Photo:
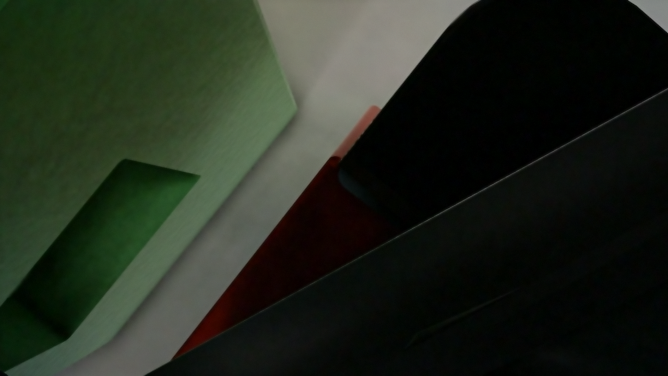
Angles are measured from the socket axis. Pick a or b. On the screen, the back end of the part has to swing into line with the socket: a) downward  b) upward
a

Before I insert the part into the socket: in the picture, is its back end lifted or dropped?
Lifted

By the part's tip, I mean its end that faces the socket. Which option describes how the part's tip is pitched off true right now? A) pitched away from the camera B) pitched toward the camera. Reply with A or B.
B

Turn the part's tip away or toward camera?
away

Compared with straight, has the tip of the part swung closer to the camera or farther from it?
closer

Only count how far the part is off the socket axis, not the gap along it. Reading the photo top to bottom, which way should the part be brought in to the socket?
Toward the bottom

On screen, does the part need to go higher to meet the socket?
No
